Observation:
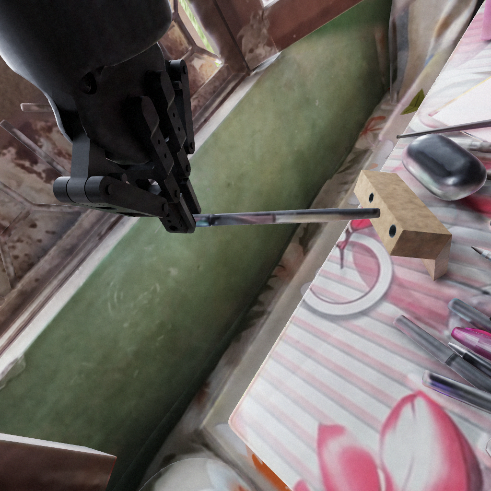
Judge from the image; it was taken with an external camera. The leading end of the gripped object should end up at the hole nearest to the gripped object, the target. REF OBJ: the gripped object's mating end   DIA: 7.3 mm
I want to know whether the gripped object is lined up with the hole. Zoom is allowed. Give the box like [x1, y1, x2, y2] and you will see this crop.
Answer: [320, 160, 420, 260]
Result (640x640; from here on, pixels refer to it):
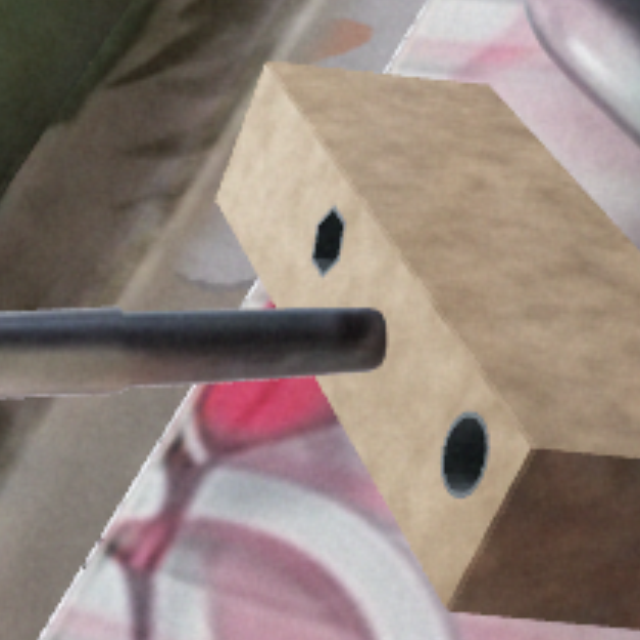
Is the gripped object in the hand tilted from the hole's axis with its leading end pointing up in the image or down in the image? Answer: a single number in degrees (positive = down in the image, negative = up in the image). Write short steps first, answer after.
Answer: Leading end at (384, 339)
30 mm back along its center line: (79, 351)
If it were straight, that would be at (97, 310)
The difference has a component of 41.7 px down in the image
At about 9.69 px/mm, that's 41.7 / 9.69 = 4.3 mm
Its tail end leans asin(4.3 / 30) = 8° that way, so its leading end points up in the image
Answer: -8
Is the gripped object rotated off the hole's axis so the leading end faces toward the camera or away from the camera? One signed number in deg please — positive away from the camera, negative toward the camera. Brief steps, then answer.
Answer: If it were straight, the gripped object would be seen about 64° from end-on
It's seen about 83° from end-on
Its tail end leans 83 - 64 = 19° away from the camera, so its leading end points toward the camera
Answer: -19
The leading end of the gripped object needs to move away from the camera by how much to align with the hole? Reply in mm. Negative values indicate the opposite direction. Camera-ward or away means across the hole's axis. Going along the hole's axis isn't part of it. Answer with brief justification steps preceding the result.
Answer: Leading end at (384, 339), hole at (464, 454)
Gap along the axis ≈ 11.1 mm
Pushed straight in, it lands at (490, 349)
Its miss has a component of 8.5 px toward the camera
Scale that way ≈ 5.21 px/mm
Offset = 8.5 / 5.21 = 1.6 mm
Answer: 1.6
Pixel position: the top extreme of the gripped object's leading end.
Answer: (384, 306)
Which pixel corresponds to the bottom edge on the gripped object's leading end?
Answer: (384, 371)
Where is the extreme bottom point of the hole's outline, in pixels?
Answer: (458, 493)
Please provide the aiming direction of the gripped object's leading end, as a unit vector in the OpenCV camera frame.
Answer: [0.95, -0.01, -0.30]
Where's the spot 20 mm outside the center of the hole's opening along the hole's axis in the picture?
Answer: (276, 436)
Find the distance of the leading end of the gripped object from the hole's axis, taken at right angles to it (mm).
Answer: 11.1 mm
